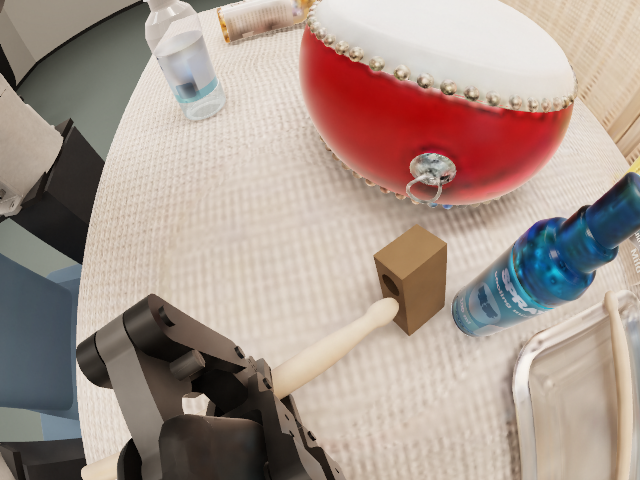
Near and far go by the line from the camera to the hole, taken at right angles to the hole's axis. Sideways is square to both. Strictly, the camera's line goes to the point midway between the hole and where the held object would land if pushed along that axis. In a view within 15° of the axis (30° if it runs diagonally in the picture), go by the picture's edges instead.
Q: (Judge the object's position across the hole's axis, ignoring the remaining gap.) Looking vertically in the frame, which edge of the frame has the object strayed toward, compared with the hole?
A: The bottom edge
